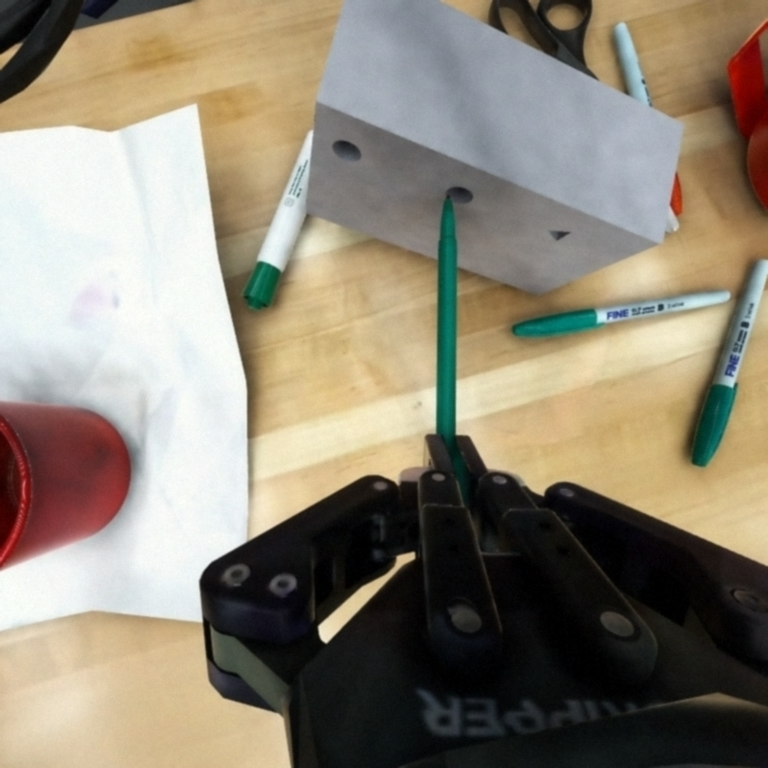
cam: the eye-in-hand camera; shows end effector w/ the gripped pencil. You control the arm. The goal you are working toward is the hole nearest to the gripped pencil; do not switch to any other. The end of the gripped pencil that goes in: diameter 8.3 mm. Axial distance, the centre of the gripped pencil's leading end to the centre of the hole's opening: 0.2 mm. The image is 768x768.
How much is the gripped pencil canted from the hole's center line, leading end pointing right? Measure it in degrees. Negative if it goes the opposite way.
-12
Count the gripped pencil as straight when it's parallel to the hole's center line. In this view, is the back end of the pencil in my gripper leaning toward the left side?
No
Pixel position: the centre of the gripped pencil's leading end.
[448, 194]
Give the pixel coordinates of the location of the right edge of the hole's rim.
[472, 198]
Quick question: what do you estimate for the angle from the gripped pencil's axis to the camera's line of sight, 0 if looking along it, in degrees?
60
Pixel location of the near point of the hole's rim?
[461, 187]
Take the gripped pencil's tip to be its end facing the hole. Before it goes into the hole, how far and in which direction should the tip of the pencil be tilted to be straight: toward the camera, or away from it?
2° away from the camera
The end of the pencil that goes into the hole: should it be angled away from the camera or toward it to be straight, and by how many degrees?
Away from the camera, 2°
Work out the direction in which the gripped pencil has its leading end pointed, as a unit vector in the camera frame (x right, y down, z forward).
[0.02, -1.00, 0.08]
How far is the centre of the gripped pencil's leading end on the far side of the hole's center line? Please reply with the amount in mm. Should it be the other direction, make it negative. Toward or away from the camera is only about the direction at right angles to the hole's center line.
+0.6
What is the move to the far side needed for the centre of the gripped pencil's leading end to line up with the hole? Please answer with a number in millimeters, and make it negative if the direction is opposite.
-0.6
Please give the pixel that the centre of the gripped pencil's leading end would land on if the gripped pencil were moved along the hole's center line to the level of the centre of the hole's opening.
[448, 194]
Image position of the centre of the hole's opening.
[459, 195]
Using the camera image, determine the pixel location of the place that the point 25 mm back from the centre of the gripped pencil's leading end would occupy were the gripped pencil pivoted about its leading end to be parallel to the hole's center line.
[435, 247]
